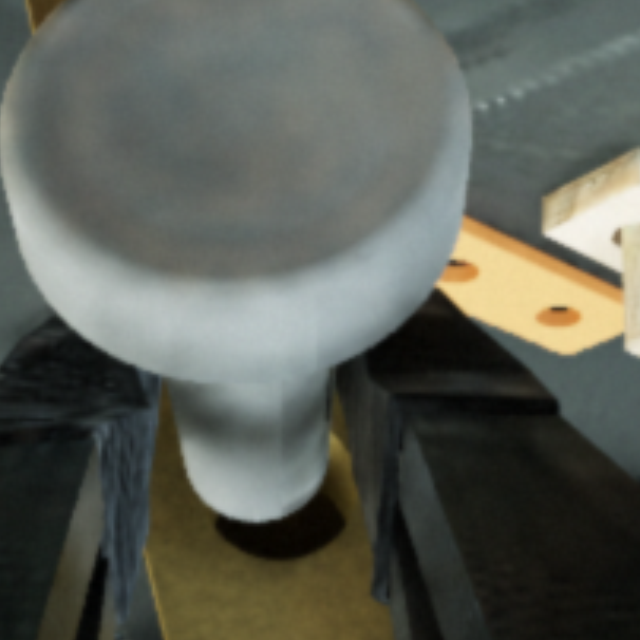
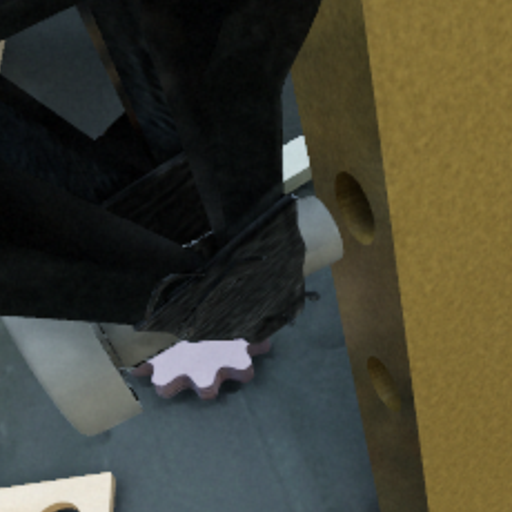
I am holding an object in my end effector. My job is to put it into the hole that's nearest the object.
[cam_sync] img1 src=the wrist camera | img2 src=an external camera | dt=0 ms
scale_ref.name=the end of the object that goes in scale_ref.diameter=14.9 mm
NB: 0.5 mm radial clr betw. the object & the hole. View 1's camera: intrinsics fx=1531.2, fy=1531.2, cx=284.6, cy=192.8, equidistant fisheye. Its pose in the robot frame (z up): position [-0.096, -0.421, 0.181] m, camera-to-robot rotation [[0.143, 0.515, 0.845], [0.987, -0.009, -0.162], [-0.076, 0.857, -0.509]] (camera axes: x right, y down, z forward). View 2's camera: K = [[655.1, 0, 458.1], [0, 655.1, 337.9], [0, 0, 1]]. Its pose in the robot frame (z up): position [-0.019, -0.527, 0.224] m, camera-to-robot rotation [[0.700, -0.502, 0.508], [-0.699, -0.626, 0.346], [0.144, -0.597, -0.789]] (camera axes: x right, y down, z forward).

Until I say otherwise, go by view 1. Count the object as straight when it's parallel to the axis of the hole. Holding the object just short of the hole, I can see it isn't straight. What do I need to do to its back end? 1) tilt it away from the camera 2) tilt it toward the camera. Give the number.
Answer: 2
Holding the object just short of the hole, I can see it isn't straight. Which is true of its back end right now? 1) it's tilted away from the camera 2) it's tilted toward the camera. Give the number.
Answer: 1
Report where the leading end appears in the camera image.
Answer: (256, 457)
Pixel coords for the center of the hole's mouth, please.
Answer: (279, 486)
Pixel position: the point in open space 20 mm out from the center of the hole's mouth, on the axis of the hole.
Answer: (277, 410)
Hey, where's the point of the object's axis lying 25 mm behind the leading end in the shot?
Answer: (247, 329)
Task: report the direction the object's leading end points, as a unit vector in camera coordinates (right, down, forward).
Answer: [0.01, 0.57, 0.82]
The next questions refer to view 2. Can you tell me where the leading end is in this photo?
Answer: (325, 227)
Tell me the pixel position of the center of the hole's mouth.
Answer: (354, 208)
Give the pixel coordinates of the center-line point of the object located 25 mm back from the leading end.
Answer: (209, 280)
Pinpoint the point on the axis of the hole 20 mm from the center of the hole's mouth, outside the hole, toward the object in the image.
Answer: (266, 241)
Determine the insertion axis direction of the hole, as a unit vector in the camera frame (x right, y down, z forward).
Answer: [0.79, -0.41, 0.45]
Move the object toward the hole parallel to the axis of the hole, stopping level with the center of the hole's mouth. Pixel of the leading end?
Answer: (359, 214)
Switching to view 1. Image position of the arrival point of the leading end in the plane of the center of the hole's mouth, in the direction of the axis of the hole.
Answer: (258, 485)
